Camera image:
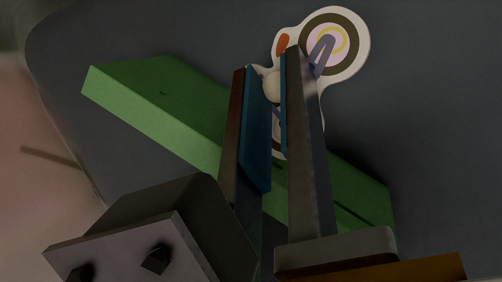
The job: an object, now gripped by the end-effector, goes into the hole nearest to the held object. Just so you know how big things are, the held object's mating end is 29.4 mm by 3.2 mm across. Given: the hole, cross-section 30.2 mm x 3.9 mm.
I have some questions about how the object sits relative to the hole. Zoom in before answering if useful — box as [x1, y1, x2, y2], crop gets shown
[150, 0, 390, 240]
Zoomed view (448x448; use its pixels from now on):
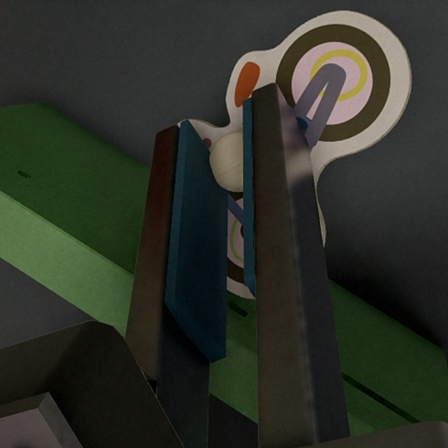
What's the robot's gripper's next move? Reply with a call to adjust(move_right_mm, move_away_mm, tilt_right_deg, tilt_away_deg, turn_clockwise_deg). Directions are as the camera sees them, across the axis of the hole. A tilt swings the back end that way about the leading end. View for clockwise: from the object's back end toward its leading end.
adjust(-7.1, 1.8, 0, -3, -8)
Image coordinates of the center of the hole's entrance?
[196, 283]
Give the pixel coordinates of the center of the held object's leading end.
[226, 287]
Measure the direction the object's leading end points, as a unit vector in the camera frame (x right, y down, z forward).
[-0.48, 0.82, 0.32]
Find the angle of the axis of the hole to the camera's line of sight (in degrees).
67 degrees
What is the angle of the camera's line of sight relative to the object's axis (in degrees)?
71 degrees
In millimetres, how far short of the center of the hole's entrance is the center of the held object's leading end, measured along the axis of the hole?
3.9 mm
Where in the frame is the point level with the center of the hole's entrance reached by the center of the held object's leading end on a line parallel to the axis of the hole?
[218, 300]
